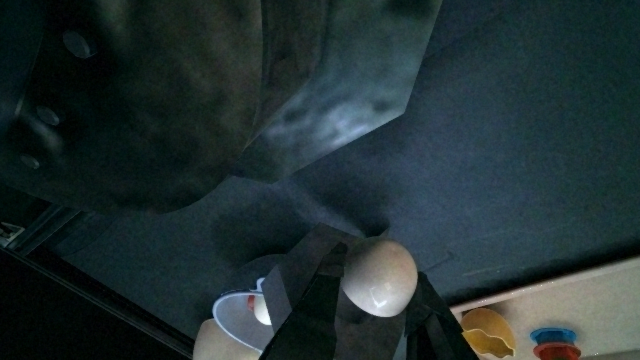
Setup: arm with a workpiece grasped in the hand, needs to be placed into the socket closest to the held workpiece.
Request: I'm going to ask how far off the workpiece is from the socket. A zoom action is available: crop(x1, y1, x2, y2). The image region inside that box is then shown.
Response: crop(280, 170, 470, 360)
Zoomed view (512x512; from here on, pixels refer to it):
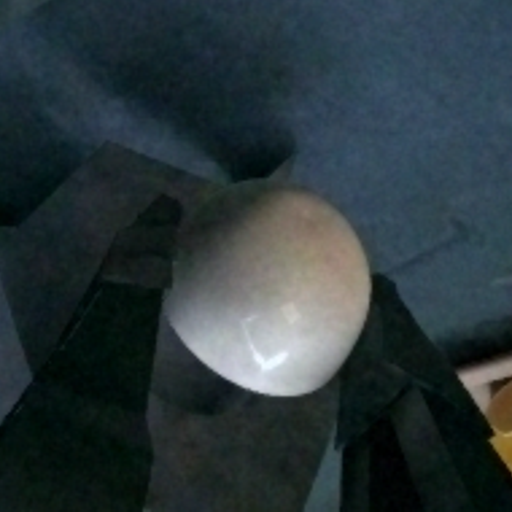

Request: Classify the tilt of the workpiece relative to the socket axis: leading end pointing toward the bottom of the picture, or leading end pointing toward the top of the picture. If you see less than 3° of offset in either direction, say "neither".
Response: down

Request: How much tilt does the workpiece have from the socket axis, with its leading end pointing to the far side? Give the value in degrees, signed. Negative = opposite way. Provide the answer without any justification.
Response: 4

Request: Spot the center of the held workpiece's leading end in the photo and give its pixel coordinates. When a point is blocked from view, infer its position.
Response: (250, 302)

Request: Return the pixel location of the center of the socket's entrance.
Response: (186, 318)

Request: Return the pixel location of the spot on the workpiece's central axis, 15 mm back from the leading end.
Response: (281, 257)

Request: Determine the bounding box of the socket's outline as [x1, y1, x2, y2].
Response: [105, 233, 263, 415]

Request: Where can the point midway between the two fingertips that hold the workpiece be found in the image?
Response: (259, 247)

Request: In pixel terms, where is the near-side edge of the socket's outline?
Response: (124, 362)

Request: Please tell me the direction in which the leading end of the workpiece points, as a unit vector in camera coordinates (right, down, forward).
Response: [-0.28, 0.76, 0.59]

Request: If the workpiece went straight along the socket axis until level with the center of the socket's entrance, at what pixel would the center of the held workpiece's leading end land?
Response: (198, 339)

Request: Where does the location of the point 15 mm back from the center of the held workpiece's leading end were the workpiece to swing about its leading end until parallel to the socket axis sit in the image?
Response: (297, 269)

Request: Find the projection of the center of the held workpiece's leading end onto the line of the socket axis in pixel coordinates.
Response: (237, 279)

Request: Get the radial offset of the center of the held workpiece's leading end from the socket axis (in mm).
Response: 4.9
